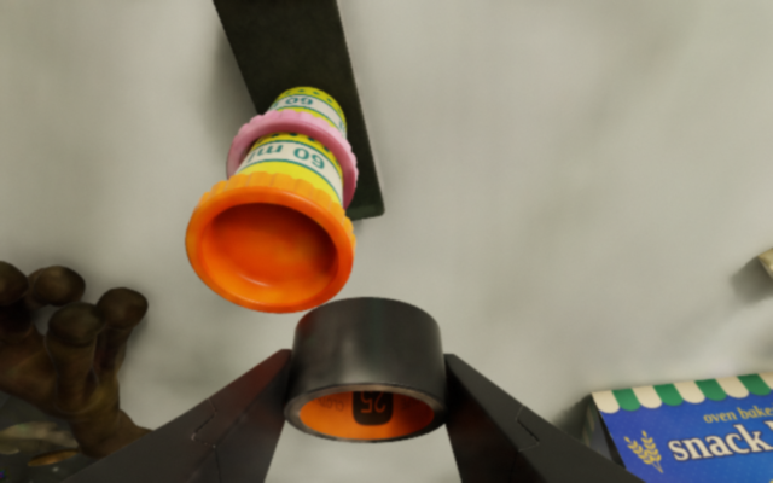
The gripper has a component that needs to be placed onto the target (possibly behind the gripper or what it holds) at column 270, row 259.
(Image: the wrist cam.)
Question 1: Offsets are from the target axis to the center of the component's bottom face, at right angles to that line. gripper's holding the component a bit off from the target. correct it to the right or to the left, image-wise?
to the left
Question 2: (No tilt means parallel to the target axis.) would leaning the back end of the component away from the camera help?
no
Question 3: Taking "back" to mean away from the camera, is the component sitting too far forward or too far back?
too far back
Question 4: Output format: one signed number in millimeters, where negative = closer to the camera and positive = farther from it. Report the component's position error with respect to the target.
18.9
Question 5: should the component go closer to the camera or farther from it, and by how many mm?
closer to the camera, 18.9 mm
